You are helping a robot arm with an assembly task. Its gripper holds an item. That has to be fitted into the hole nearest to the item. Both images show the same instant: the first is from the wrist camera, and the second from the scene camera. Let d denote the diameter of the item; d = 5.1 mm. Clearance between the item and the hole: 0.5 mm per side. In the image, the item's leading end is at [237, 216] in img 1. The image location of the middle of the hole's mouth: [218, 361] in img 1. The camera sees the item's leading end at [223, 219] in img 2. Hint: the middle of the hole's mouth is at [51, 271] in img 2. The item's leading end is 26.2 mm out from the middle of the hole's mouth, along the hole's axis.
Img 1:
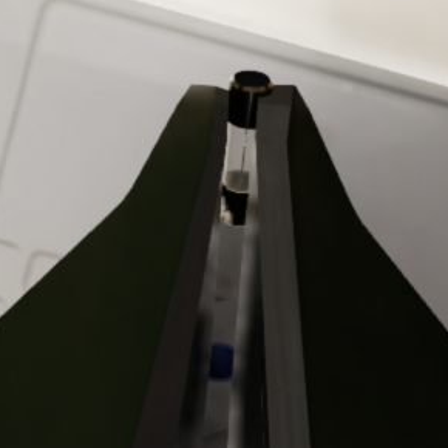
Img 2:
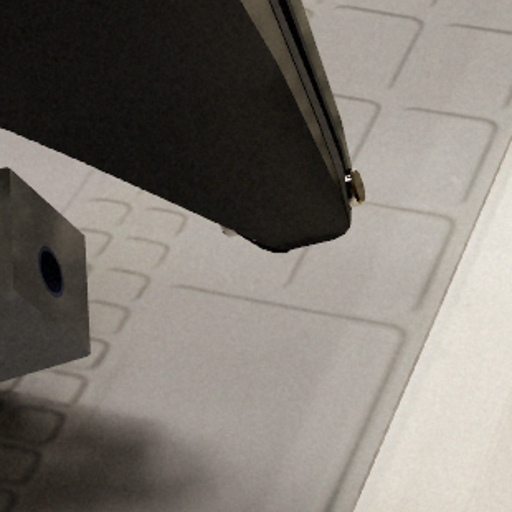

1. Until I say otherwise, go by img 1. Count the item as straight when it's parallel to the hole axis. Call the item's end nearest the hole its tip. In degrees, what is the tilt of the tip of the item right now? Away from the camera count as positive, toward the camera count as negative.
-4°
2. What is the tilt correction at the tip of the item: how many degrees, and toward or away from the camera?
4° away from the camera
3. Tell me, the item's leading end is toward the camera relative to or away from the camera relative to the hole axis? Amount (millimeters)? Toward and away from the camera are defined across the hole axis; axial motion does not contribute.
0 mm
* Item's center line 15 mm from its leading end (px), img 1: [248, 112]
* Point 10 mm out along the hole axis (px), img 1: [224, 310]
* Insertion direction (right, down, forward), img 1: [-0.08, 0.83, 0.55]
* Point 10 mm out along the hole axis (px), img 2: [115, 251]
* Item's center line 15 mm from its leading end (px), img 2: [327, 193]
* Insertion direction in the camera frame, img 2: [-0.91, 0.29, 0.28]
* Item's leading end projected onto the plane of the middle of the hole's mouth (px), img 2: [50, 272]
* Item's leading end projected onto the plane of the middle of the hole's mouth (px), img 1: [220, 362]
